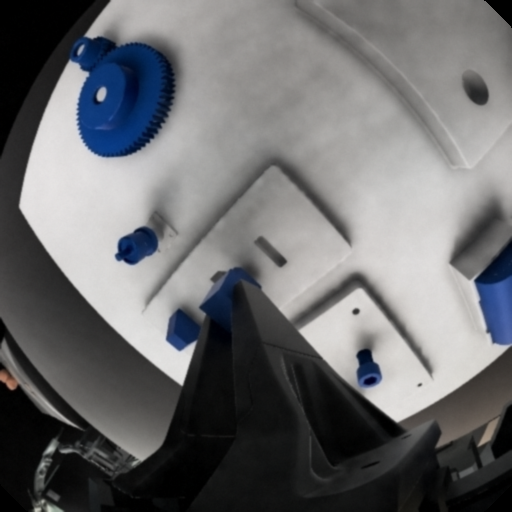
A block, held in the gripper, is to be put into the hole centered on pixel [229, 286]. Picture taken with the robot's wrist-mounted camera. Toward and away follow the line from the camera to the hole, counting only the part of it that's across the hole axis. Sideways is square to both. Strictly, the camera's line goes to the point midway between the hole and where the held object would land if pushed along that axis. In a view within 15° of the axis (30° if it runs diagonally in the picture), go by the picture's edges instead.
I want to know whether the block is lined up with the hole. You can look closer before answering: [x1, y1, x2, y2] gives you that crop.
[180, 220, 310, 350]
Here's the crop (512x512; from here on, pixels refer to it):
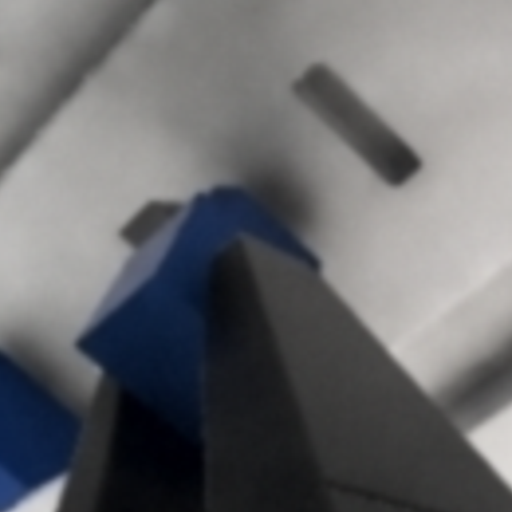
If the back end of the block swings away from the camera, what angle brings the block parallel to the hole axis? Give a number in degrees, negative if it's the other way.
-1.5
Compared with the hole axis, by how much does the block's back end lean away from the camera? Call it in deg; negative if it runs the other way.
1.5
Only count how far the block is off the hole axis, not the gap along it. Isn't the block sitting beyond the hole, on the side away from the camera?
No
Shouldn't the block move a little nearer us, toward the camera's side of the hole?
No
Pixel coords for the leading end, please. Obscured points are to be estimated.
(257, 245)
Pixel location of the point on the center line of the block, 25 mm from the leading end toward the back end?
(201, 384)
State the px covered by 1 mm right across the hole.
8.2
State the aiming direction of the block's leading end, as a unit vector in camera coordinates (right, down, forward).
[0.17, -0.41, 0.90]
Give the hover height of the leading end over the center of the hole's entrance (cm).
0.47 cm
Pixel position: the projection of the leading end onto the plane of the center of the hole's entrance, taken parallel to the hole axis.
(266, 226)
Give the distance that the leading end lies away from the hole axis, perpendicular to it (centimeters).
1.03 cm
